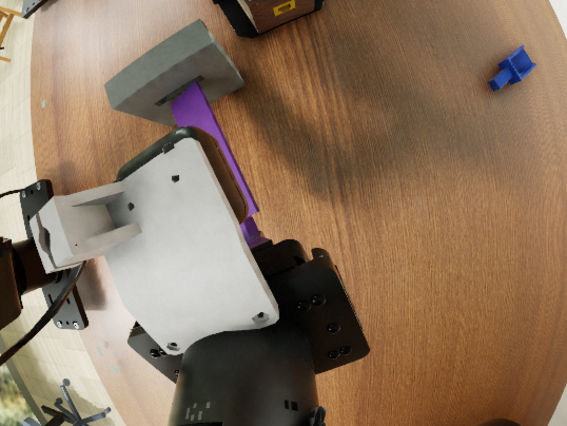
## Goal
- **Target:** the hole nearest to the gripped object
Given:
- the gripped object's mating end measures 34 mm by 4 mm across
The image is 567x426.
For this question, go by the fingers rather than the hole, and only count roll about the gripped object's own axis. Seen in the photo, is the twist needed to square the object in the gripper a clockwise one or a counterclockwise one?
It's a clockwise twist.
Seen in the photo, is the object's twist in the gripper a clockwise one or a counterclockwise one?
It's a counterclockwise twist.
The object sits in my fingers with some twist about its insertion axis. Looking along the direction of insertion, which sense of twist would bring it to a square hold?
Clockwise
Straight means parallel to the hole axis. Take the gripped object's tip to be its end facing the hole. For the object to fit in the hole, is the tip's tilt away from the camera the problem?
Yes
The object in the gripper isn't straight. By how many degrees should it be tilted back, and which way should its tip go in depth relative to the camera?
7°, tip toward the camera
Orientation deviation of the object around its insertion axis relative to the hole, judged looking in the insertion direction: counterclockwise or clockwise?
counterclockwise
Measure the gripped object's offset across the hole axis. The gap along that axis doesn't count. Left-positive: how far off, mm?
-2.4 mm
